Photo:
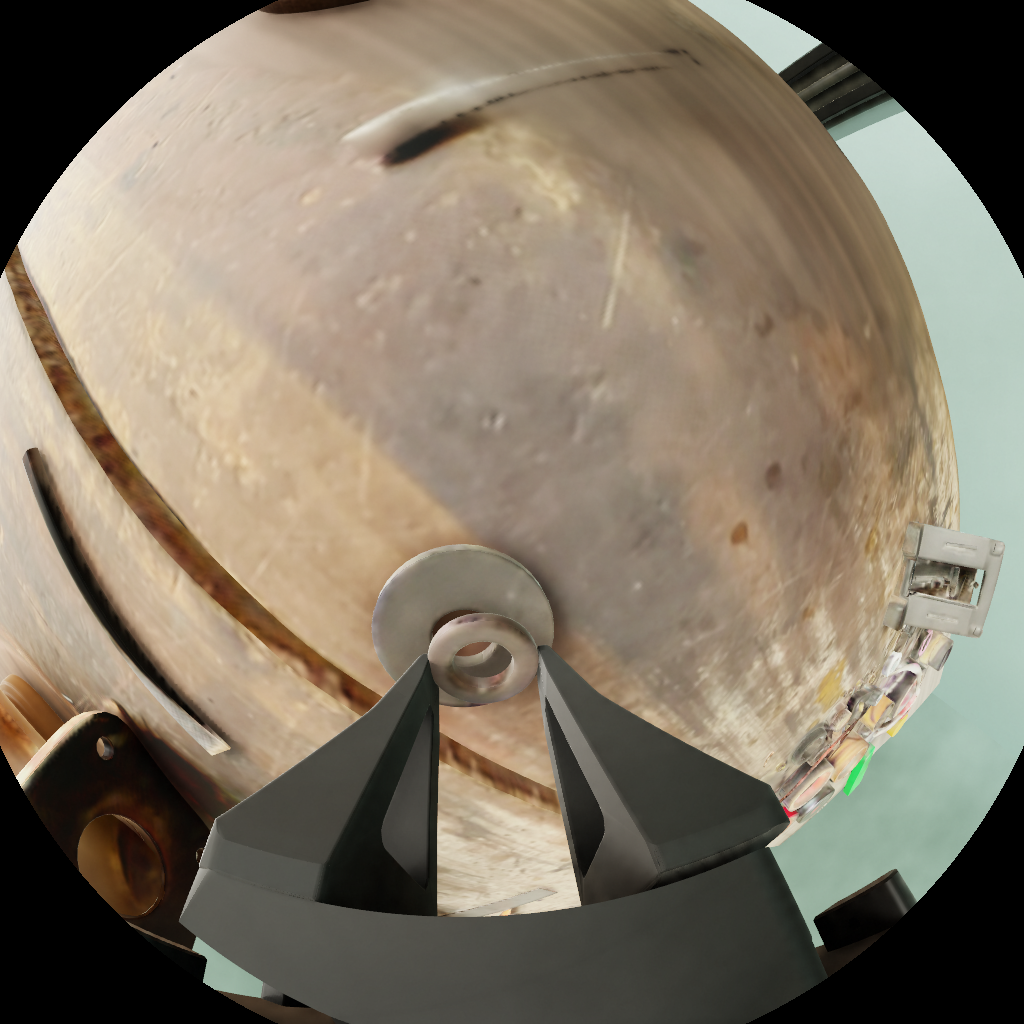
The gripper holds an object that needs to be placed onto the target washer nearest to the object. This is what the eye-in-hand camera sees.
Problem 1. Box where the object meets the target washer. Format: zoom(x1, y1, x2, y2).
zoom(290, 380, 710, 800)
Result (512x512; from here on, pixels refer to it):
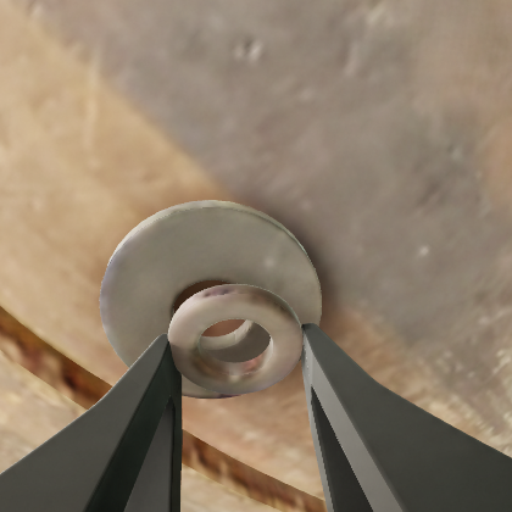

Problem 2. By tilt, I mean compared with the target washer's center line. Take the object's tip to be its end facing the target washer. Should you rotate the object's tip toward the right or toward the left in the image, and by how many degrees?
Toward the left, 4°

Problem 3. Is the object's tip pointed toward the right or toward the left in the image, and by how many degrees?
Toward the right, 4°

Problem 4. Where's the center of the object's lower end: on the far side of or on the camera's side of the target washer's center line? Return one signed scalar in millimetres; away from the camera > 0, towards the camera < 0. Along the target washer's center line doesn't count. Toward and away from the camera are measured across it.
+1.1

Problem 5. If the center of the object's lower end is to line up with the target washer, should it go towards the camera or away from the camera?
towards

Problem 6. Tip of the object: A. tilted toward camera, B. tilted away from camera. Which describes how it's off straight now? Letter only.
A

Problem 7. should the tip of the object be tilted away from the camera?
yes
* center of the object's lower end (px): [235, 336]
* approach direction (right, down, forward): [-0.15, -0.26, 0.95]
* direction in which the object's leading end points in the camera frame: [-0.09, -0.36, 0.93]
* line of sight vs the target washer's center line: 34°
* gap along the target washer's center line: 7.6 mm
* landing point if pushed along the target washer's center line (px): [232, 318]
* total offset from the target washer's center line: 4.8 mm
